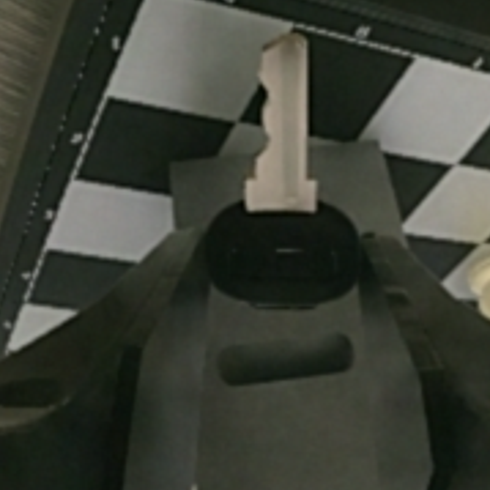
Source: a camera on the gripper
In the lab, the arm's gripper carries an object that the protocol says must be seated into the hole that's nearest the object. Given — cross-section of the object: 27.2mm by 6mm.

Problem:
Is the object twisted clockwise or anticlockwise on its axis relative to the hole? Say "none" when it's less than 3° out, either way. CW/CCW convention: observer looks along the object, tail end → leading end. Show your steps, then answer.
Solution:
Across its leading end, its midline runs from (238, 297) to (328, 299)
Matched to the hole, that would run from (238, 304) to (327, 293)
So it's rolled about 10° clockwise
Answer: clockwise
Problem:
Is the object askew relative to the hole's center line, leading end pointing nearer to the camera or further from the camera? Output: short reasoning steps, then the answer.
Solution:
Leading end at (283, 299)
50 mm back along its center line: (279, 111)
If it were straight, that would be at (279, 119)
The difference has a component of 7.9 px further from the camera
At about 5.37 px/mm, that's 7.9 / 5.37 = 1.5 mm
Its tail end leans asin(1.5 / 50) = 2° that way, so its leading end points nearer to the camera
Answer: nearer
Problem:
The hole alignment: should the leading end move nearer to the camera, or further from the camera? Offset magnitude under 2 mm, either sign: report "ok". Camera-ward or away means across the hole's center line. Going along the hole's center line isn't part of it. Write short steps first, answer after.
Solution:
Leading end at (283, 299), hole at (286, 359)
Gap along the axis ≈ 42.9 mm
Pushed straight in, it lands at (285, 390)
Its miss has a component of 31.1 px nearer to the camera
Scale that way ≈ 3.9 px/mm
Offset = 31.1 / 3.9 = 8.0 mm
Answer: further
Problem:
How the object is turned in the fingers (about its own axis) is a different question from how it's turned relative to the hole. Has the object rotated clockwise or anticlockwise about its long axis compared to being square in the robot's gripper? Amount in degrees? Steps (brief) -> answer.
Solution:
Across its leading end, its midline runs from (238, 297) to (328, 299)
Square in the fingers, that would run from (238, 299) to (328, 298)
So it's rolled about 2° clockwise
Answer: clockwise, 2°
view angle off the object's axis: 31°
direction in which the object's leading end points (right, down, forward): [0.02, 0.71, 0.71]
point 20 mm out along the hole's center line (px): (285, 319)
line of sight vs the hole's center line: 25°
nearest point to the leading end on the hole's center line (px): (284, 262)
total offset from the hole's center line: 8.0 mm
